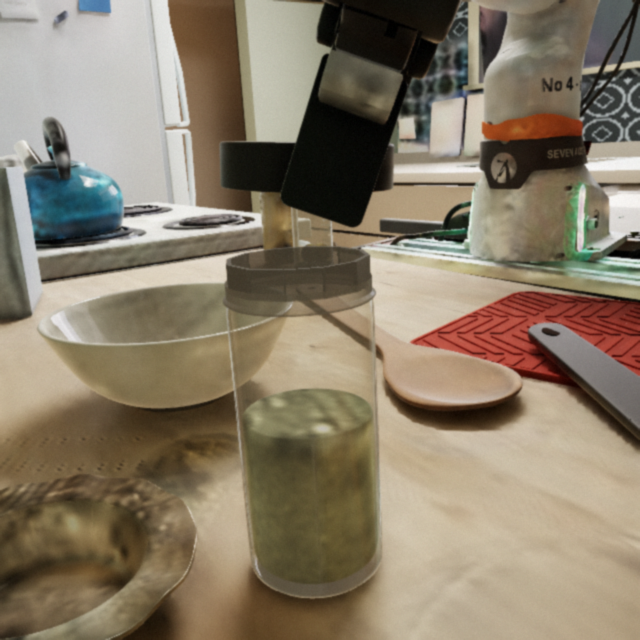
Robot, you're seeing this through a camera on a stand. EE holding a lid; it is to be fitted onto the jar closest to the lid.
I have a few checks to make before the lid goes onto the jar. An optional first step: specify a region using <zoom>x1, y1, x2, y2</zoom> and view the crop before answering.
<zoom>120, 70, 410, 360</zoom>
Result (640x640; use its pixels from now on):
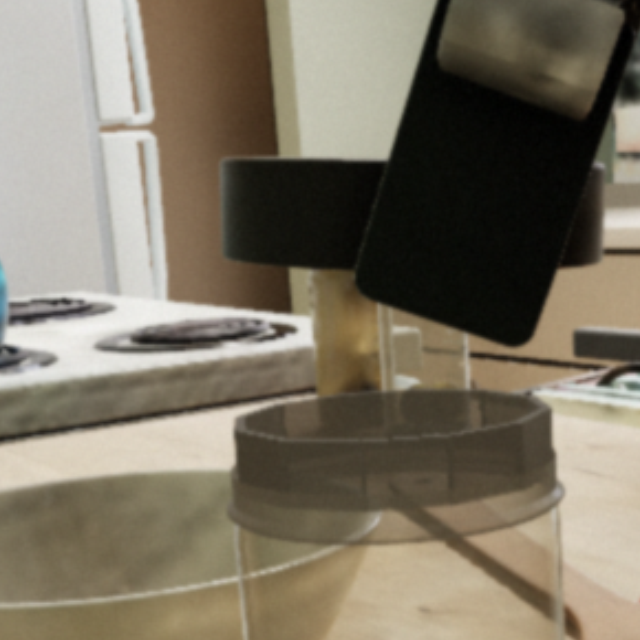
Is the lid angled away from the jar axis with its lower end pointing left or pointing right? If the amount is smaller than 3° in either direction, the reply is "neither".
left
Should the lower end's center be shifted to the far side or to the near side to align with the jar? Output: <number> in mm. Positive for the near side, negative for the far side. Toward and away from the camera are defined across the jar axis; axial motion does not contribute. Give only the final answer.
-1.2
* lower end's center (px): (413, 257)
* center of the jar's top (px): (391, 410)
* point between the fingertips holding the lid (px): (444, 315)
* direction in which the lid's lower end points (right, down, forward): [-0.01, 0.96, 0.27]
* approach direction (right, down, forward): [0.06, 0.96, 0.27]
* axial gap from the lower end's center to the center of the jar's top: 20.6 mm
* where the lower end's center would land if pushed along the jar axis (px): (422, 410)
